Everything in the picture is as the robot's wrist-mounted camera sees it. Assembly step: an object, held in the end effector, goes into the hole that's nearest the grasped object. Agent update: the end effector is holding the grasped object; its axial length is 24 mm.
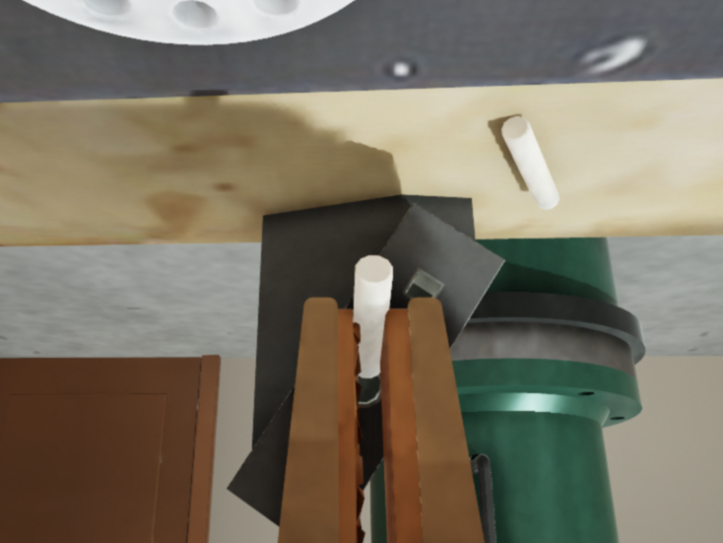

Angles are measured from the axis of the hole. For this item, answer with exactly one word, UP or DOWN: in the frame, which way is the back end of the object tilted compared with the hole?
UP
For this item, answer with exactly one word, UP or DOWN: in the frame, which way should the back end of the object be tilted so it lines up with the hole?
DOWN
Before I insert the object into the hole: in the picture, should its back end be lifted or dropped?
Dropped
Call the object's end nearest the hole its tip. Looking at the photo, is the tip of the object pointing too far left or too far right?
It's pointing too far left.
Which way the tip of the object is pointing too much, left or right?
It points too much to the left.
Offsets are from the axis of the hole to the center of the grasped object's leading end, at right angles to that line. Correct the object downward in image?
Yes
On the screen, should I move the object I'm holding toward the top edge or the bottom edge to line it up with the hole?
bottom
